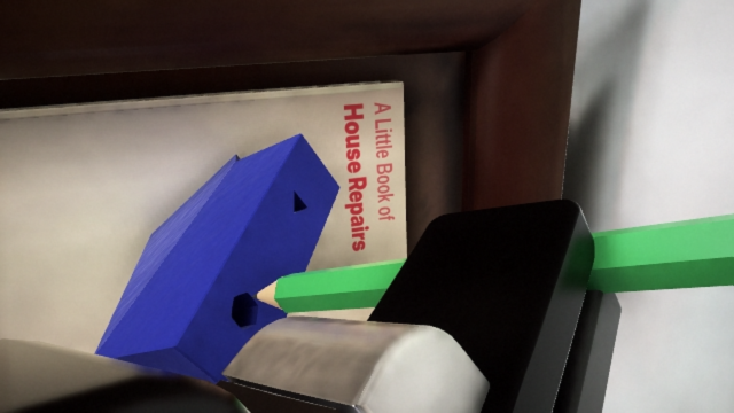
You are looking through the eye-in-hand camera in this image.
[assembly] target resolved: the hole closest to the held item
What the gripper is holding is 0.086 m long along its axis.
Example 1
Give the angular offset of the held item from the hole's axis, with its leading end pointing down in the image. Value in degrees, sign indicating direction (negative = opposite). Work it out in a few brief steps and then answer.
Leading end at (252, 296)
50 mm back along its center line: (467, 274)
If it were straight, that would be at (478, 244)
The difference has a component of 27.0 px down in the image
At about 6.64 px/mm, that's 27.0 / 6.64 = 4.1 mm
Its rear end leans asin(4.1 / 50) = 5° that way, so its leading end points up in the image
=> -5
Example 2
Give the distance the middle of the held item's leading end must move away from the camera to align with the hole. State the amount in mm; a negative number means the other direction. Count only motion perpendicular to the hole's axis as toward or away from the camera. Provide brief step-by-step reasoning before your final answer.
Leading end at (252, 296), hole at (245, 310)
Gap along the axis ≈ 10.0 mm
Pushed straight in, it lands at (220, 304)
Its miss has a component of 23.4 px closer to the camera
Scale that way ≈ 3.39 px/mm
Offset = 23.4 / 3.39 = 6.9 mm
=> 6.9
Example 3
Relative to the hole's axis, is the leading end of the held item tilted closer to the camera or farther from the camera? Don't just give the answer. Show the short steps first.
If it were straight, the held item would be seen about 45° from end-on
It's seen about 38° from end-on
Its rear end leans 45 - 38 = 7° closer to the camera, so its leading end points farther from the camera
=> farther
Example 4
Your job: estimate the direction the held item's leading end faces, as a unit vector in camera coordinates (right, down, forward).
[-0.77, 0.18, 0.61]
